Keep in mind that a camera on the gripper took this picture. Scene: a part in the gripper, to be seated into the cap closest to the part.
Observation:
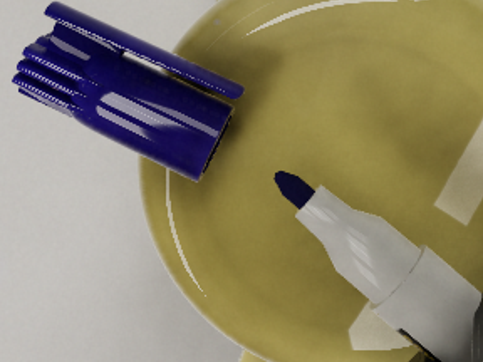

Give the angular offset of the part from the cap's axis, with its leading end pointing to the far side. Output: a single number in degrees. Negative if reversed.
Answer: -1
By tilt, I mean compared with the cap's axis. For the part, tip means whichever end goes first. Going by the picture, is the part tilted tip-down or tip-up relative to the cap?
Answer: tip-up
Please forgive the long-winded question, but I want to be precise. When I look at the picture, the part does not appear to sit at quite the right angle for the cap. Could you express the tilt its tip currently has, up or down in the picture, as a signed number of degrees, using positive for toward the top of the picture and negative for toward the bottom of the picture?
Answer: +15°
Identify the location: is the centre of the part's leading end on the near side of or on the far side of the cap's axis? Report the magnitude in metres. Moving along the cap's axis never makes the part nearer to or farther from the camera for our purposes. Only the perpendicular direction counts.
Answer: Can't tell exactly from this view: somewhere between 0.0170 m to the near side and 0.0120 m to the far side. I'd look again from closer, or from another side.
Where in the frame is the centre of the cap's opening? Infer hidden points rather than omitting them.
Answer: (216, 144)
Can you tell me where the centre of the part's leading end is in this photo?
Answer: (275, 172)
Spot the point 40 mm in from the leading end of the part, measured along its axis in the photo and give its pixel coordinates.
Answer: (445, 317)
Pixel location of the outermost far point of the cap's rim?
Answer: (218, 145)
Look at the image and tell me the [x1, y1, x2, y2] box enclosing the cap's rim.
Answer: [201, 112, 232, 177]
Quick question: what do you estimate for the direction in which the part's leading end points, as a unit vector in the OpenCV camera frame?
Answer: [-0.76, -0.65, -0.06]
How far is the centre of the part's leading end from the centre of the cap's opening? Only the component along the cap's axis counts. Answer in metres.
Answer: 0.0118 m
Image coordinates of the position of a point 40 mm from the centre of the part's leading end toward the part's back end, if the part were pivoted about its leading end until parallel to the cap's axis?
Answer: (477, 269)
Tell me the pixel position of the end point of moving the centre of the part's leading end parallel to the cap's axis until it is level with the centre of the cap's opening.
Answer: (214, 143)
